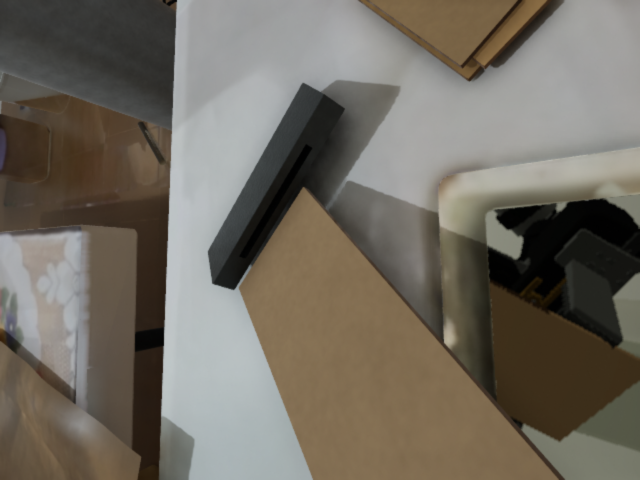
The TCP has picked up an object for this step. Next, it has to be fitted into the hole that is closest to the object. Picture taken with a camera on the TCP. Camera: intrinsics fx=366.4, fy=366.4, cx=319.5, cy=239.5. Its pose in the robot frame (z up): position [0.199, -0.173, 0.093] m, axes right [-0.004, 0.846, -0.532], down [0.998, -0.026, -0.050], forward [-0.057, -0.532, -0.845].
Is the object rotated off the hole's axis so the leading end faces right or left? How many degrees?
4 degrees left
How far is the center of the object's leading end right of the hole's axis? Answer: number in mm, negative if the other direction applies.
-8.2
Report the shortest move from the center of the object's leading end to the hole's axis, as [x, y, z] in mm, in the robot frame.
[-15.7, 7.3, 7.3]
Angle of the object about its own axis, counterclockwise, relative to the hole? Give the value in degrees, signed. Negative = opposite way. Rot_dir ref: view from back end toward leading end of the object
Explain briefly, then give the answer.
Across its leading end, its midline runs from (241,288) to (305,187)
Matched to the hole, that would run from (242,288) to (304,187)
So it's rolled about 1° clockwise
Answer: -1
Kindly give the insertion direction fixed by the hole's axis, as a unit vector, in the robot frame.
[-0.55, -0.69, -0.48]
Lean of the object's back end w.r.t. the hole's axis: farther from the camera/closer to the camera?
Farther
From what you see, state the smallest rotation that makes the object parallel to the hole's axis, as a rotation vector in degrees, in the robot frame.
[5, -4, 0]
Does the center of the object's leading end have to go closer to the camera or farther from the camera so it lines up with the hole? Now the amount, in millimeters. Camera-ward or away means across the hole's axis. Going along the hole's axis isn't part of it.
16.9 mm closer
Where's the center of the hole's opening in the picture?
(274,204)
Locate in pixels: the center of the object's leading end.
(271,240)
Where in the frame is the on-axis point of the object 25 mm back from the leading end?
(289,271)
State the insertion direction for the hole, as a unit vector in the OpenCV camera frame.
[-0.32, -0.50, 0.80]
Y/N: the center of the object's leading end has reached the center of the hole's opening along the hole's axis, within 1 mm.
Yes
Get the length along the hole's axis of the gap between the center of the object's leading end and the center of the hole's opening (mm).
0.7
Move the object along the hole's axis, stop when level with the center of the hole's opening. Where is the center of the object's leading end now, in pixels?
(271,239)
